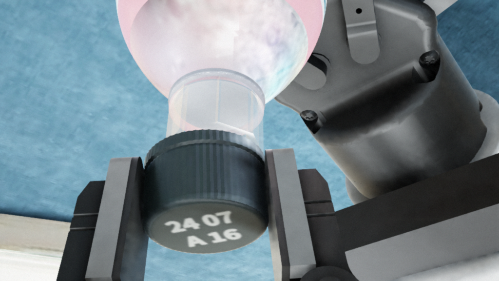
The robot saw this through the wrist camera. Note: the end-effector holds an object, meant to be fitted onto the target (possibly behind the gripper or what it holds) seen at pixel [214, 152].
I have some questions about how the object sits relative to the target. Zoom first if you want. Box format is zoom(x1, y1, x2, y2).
zoom(100, 50, 320, 270)
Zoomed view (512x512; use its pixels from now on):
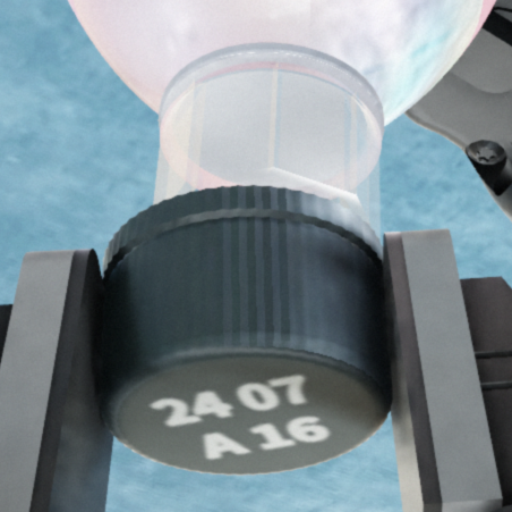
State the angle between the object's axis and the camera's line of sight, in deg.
57
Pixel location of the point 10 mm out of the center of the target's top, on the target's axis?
(262, 313)
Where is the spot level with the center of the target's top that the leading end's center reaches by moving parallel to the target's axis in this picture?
(246, 236)
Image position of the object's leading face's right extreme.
(384, 266)
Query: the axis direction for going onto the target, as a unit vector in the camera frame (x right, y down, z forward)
[0.00, -0.81, 0.59]
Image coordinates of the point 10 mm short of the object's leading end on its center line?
(246, 346)
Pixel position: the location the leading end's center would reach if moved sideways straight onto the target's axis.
(264, 268)
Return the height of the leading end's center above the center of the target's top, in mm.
4.1
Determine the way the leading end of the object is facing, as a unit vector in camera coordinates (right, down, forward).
[-0.06, -0.82, 0.57]
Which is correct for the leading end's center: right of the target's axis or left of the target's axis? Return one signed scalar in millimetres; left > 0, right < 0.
2.2
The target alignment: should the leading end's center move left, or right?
Right
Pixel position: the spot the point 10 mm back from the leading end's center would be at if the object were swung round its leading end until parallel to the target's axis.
(240, 345)
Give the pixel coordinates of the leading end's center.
(245, 266)
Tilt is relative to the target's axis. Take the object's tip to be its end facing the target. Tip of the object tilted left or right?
Left
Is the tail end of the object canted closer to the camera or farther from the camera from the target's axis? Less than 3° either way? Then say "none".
none
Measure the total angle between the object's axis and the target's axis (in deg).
4
